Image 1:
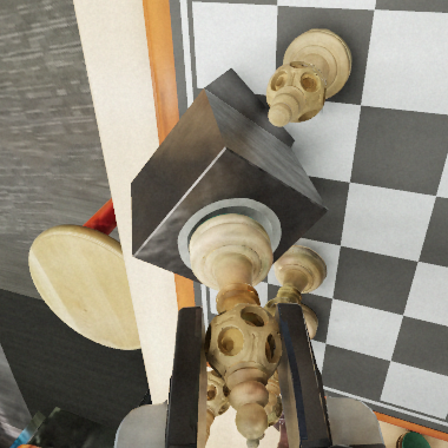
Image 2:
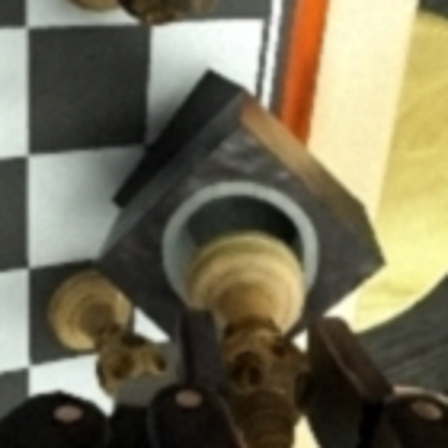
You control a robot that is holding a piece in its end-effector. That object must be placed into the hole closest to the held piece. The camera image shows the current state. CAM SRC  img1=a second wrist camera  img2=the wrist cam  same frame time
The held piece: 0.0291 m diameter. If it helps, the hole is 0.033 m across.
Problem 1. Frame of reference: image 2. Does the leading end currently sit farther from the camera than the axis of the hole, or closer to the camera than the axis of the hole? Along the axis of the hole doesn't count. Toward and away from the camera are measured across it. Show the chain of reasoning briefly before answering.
Image 2: leading end at [242, 279], hole at [239, 255]
Image 1: leading end at [229, 244], hole at [230, 240]
Let g be the gap along the axis, d the offset away from image 2's camera, and s the offset to the right in image 2
s ≈ 1.3 mm
In image 2 it looks 6.1 mm out along the axis: 0.36 g + 0.93 d - 0.01 s = 6.1
In image 1 it looks 1.3 mm out along the axis: 0.69 g - 0.71 d - 0.11 s = 1.3
Solving: g = 6.3 mm, d = 4.1 mm
Final answer: farther
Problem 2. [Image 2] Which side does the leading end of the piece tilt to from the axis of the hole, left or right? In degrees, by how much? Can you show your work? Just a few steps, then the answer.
Leading end at [242, 279]
50 mm back along its center line: [266, 400]
If it were straight, that would be at [236, 380]
The difference has a component of 32.1 px right
At about 5.21 px/mm, that's 32.1 / 5.21 = 6.2 mm
Its back end leans asin(6.2 / 50) = 7° that way, so its leading end points left
Final answer: left, 7°
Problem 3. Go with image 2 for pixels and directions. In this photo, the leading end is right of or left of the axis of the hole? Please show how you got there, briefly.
Leading end at [242, 279], hole at [239, 255]
Gap along the axis ≈ 6.2 mm
Pushed straight in, it lands at [243, 270]
Its miss has a component of 5.0 px right
Scale that way ≈ 3.91 px/mm
Offset = 5.0 / 3.91 = 1.3 mm
Final answer: right
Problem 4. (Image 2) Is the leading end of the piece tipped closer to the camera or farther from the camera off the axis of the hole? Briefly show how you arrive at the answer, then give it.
Leading end at [242, 279]
50 mm back along its center line: [266, 400]
If it were straight, that would be at [236, 380]
The difference has a component of 18.1 px farther from the camera
At about 4.5 px/mm, that's 18.1 / 4.5 = 4.0 mm
Its back end leans asin(4.0 / 50) = 5° that way, so its leading end points closer to the camera
Final answer: closer
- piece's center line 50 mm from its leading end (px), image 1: [242, 364]
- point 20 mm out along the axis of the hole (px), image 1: [241, 279]
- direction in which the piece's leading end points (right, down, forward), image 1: [-0.09, -0.53, 0.84]
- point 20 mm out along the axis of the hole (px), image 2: [236, 286]
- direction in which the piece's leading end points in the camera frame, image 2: [0.04, -0.41, 0.91]
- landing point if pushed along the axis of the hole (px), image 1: [226, 233]
